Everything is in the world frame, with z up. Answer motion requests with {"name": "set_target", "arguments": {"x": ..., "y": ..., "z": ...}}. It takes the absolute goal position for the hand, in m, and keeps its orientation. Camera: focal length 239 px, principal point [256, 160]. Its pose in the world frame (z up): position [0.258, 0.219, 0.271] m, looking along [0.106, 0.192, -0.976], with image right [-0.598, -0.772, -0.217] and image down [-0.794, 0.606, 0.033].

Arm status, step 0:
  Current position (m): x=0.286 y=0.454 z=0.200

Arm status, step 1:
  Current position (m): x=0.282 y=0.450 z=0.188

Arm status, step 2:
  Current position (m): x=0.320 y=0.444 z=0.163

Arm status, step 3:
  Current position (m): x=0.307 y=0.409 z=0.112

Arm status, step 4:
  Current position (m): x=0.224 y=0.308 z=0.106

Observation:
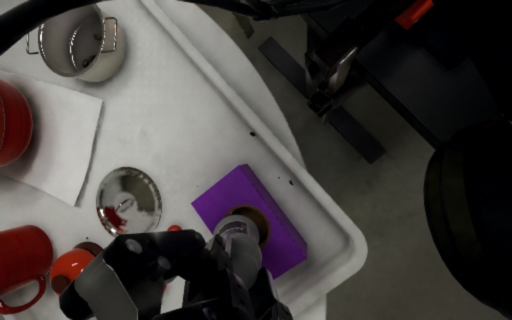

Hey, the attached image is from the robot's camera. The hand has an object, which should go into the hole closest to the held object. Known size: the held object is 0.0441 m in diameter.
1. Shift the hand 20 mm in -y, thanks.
{"name": "set_target", "arguments": {"x": 0.224, "y": 0.288, "z": 0.106}}
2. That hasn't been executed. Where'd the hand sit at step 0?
x=0.286 y=0.454 z=0.200
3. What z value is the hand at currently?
0.106
